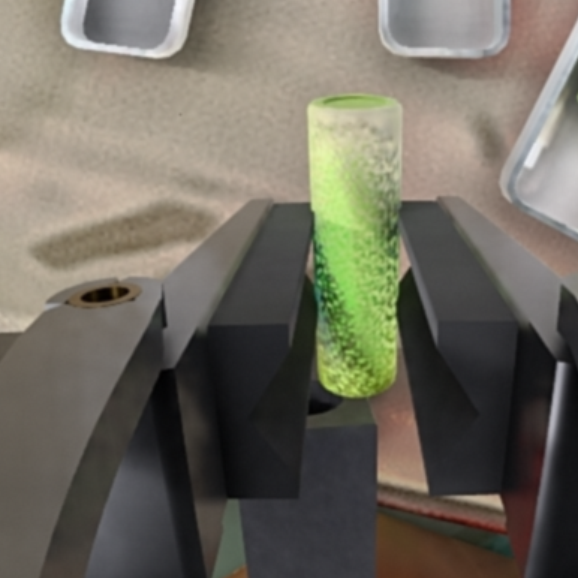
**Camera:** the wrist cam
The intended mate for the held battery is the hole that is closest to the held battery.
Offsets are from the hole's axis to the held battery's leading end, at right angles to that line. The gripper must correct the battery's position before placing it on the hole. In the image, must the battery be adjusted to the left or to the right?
To the left
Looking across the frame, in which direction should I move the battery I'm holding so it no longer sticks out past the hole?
To the left.
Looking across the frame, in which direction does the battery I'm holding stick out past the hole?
To the right.
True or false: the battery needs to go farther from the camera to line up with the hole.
True
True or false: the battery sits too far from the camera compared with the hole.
False
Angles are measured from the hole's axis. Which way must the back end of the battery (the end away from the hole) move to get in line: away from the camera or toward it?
Away from the camera
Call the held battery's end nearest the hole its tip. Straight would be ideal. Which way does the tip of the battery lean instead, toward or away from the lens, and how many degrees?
Away from the lens, 10°
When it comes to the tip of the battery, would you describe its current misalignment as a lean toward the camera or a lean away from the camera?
Away
